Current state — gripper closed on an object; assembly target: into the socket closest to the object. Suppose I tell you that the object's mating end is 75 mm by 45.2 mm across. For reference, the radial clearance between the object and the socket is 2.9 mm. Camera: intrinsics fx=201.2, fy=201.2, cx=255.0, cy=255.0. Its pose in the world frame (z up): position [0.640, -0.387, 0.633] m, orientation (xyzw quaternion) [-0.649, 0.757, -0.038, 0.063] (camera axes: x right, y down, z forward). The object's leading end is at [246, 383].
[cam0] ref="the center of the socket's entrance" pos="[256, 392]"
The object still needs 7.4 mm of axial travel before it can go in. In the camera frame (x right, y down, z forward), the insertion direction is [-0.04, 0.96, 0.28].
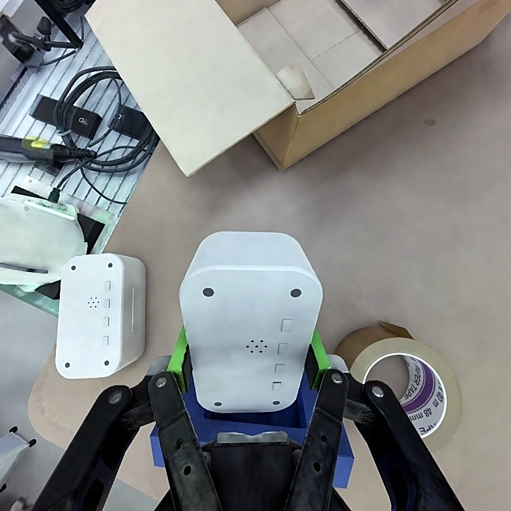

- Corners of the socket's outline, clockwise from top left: [218, 365], [298, 372], [307, 429], [202, 418]
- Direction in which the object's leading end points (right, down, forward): [-0.04, 0.88, 0.48]
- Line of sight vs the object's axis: 29 degrees
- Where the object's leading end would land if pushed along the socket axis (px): [246, 390]
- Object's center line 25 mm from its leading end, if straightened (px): [247, 361]
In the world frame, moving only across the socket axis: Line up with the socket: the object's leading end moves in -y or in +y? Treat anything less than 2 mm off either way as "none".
-y
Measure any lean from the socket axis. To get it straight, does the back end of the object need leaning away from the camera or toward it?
Away from the camera
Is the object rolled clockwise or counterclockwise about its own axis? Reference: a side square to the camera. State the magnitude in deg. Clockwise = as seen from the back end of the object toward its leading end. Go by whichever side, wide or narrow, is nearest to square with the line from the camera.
3 degrees counterclockwise
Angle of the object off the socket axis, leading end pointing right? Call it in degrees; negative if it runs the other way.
-1
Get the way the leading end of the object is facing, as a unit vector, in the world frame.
[-0.78, 0.19, -0.59]
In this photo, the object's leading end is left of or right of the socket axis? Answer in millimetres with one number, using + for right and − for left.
-9
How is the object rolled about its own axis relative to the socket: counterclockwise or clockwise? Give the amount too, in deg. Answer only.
7 degrees counterclockwise
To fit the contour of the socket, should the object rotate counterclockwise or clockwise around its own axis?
Clockwise
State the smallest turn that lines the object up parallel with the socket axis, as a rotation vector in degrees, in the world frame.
[2, 12, 1]
